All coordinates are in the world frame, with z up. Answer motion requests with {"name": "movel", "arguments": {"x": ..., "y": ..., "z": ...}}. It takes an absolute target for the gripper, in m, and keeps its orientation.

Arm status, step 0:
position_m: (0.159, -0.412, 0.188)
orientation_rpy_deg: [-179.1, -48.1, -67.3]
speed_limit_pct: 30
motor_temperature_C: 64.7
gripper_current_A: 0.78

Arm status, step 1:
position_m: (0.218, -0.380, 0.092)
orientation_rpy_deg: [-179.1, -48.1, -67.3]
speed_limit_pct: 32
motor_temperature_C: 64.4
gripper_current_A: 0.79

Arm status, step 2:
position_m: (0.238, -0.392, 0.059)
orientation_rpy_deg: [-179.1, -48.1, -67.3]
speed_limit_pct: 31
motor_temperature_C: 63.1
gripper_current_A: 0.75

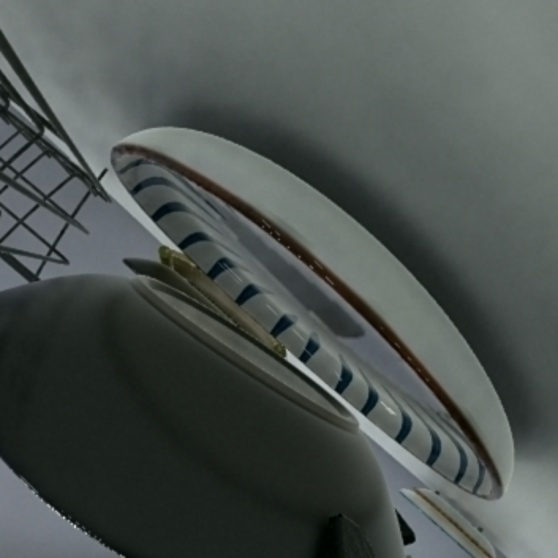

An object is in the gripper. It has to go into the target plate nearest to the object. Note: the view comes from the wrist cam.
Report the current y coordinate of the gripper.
-0.392

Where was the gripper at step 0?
(0.159, -0.412, 0.188)

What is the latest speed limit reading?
31%
